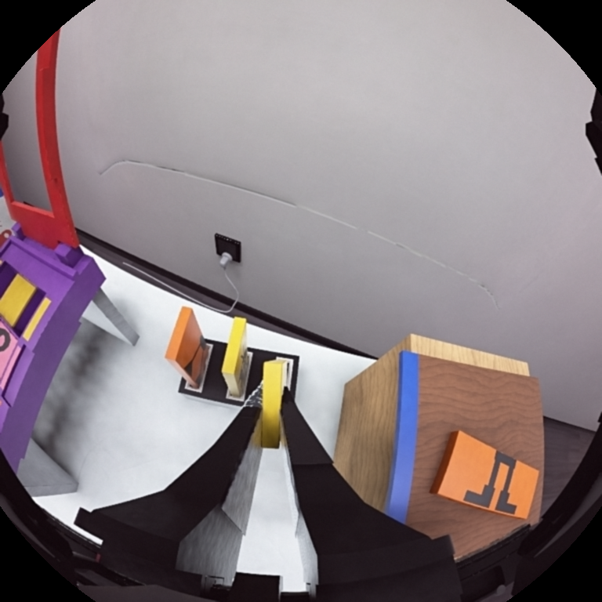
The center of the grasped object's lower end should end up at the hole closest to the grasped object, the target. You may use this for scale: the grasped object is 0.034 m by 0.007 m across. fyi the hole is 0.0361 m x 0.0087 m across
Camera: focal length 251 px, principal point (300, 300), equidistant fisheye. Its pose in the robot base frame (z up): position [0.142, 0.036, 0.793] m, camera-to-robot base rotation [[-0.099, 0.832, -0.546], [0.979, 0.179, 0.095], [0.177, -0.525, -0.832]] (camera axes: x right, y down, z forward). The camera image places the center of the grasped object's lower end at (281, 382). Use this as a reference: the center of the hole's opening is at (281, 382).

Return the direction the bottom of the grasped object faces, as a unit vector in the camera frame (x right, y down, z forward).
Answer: [-0.03, 0.22, 0.98]
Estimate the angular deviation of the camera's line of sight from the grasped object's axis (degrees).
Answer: 6.4
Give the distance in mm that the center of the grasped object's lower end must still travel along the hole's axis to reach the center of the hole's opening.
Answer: Unclear when looking along the axis: probably 6 to 28 mm. A side view would help.
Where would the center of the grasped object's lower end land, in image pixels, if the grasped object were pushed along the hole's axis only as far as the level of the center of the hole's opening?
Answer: (279, 386)
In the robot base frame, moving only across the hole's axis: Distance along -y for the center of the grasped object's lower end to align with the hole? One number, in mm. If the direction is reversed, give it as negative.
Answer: -1
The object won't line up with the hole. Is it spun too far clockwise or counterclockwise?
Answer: It's spun 5.4° too far counterclockwise.
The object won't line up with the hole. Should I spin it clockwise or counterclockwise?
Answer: Spin it 5.4° clockwise.
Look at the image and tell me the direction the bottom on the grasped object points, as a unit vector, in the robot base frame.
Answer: [-0.35, 0.10, -0.93]
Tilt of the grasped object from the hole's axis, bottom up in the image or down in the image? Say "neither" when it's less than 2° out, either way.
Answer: up
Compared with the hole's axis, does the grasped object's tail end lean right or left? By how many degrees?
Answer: 7.6° left
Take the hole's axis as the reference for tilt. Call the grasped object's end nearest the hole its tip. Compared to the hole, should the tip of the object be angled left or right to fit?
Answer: Left.
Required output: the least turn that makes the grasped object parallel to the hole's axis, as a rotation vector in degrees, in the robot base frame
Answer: [-6, -20, 0]
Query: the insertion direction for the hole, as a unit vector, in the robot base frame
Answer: [0.00, 0.00, -1.00]
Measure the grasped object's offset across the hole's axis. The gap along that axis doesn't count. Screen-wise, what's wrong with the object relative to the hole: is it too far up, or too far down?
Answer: It's too far down on the screen.
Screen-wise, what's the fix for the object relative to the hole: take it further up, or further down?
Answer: Take it further up on the screen.
